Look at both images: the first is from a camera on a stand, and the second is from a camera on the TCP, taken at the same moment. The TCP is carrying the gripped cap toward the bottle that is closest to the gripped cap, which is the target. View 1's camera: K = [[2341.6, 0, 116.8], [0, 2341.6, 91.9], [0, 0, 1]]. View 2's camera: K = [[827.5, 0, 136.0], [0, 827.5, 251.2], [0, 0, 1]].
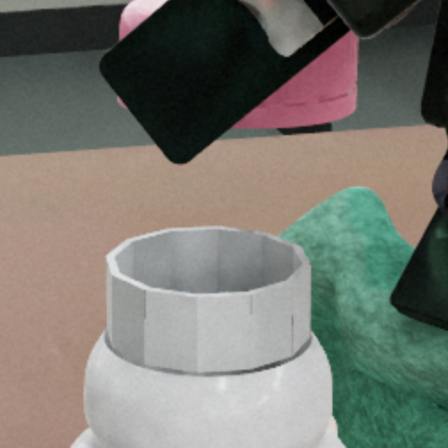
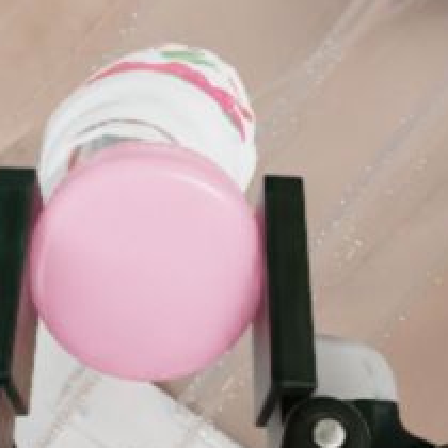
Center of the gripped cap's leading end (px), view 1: [236, 101]
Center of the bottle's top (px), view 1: [207, 260]
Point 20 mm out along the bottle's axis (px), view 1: [207, 146]
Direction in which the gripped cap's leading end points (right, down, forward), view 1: [-0.02, 0.98, 0.21]
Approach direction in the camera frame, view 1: [0.01, 0.96, 0.28]
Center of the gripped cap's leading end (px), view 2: [147, 249]
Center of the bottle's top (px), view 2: [116, 208]
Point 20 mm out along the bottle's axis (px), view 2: [102, 228]
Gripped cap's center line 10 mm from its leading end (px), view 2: [146, 264]
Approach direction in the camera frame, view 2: [0.11, -0.24, 0.96]
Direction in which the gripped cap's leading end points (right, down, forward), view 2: [0.03, -0.26, 0.97]
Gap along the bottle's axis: 25.4 mm
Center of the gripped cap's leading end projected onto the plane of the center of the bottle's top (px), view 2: [159, 220]
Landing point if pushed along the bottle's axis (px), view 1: [235, 243]
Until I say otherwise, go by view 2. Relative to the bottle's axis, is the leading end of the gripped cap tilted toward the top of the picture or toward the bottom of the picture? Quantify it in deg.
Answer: Up, 1°
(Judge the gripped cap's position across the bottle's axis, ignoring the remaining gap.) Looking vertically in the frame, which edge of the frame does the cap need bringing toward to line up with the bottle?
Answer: The top edge
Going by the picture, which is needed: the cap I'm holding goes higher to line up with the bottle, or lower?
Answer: higher
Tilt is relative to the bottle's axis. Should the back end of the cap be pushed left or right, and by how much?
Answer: Left, 4°
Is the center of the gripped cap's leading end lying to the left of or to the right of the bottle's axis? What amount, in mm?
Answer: Right, 9.2 mm
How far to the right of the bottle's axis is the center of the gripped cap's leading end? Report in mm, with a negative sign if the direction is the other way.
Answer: 9.2
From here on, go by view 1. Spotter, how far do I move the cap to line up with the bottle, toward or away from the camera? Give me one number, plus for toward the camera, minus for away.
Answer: +8.2 mm
